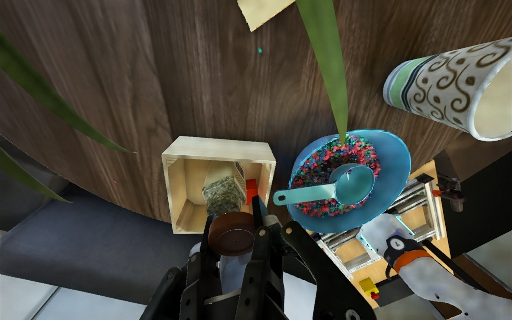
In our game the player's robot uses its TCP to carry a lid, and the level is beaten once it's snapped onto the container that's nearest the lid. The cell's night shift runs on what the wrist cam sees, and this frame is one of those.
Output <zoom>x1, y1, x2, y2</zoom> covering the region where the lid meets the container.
<zoom>170, 170, 290, 290</zoom>
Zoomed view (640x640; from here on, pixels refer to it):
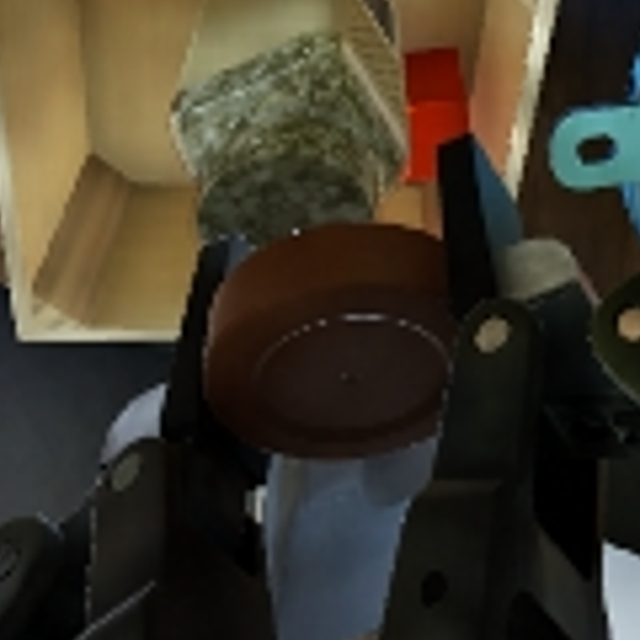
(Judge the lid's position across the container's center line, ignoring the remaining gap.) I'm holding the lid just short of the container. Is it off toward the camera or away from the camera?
It's off toward the camera.
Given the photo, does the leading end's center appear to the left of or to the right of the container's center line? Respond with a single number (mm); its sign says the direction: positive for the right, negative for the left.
+12.2
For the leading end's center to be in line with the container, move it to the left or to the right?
Left
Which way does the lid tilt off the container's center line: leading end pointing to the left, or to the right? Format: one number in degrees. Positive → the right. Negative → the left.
-2
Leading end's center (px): [350, 315]
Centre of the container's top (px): [285, 228]
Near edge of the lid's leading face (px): [359, 218]
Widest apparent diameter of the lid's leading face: 277 px
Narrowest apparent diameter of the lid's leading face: 177 px
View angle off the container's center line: 45°
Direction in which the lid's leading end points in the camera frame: [-0.12, -0.51, 0.85]
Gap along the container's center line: 27.9 mm
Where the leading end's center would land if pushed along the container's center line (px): [351, 193]
